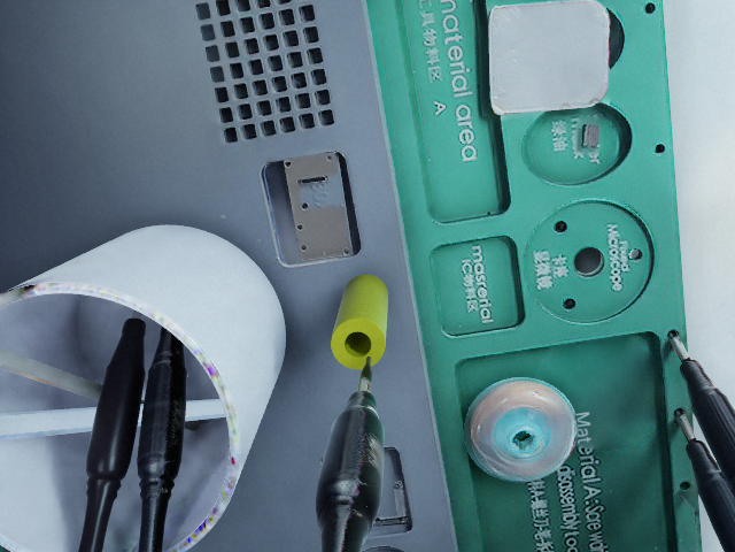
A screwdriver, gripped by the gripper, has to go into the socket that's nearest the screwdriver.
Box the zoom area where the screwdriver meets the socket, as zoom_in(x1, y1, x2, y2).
zoom_in(290, 290, 410, 410)
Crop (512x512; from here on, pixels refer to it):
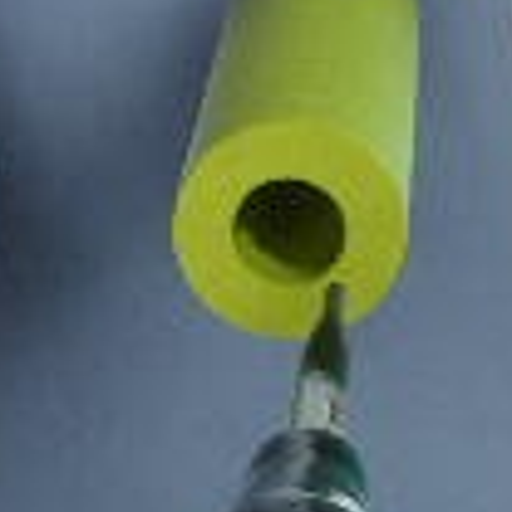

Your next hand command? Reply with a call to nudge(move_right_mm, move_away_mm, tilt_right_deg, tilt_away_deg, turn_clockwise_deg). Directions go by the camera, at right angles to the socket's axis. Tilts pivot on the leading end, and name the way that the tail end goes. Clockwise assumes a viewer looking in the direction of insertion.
nudge(-3.8, -2.9, 1, 2, 0)

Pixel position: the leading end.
(336, 285)

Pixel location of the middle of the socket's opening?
(288, 231)

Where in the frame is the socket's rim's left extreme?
(231, 223)

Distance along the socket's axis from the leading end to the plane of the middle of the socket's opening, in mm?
1.5 mm

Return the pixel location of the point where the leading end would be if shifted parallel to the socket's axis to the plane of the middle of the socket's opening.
(337, 277)

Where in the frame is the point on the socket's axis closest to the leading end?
(287, 239)

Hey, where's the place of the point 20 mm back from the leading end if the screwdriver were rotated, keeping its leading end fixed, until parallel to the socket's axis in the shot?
(323, 399)

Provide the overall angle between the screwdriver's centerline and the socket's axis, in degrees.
2
